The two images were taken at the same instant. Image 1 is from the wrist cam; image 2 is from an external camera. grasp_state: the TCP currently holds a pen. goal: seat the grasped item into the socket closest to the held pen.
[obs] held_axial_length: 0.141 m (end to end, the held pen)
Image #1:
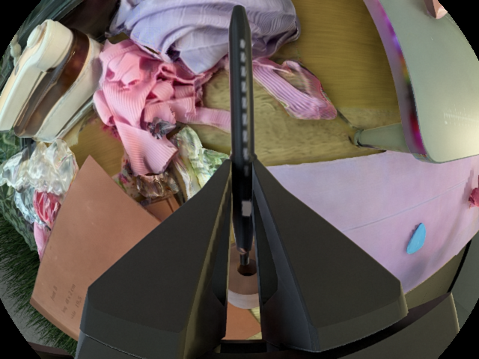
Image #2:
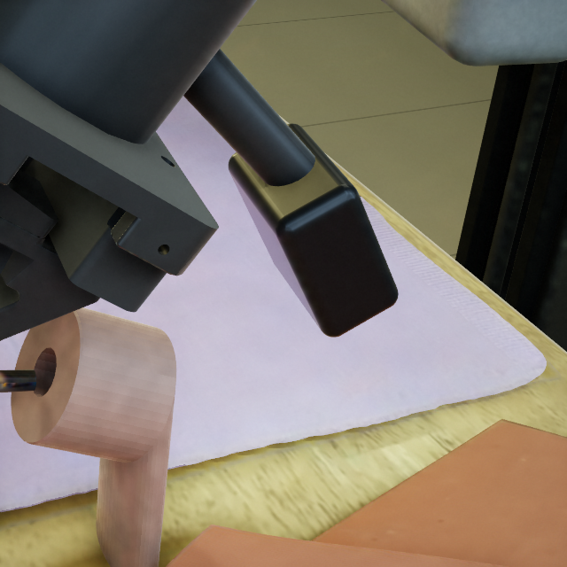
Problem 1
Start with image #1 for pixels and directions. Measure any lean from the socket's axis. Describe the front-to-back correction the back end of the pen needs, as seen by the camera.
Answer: Leaning toward the camera
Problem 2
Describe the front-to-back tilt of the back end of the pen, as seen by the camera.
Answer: Leaning away from the camera
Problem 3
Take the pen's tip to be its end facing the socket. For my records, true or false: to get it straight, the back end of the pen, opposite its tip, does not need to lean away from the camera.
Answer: True
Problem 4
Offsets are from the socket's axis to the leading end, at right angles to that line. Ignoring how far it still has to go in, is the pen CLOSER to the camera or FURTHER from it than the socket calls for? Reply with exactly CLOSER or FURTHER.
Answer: FURTHER
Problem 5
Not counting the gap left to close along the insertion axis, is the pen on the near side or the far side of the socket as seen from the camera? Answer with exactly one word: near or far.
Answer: far
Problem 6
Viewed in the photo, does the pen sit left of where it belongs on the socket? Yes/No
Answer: Yes
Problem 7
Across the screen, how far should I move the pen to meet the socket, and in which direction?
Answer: 1.8 mm to the right
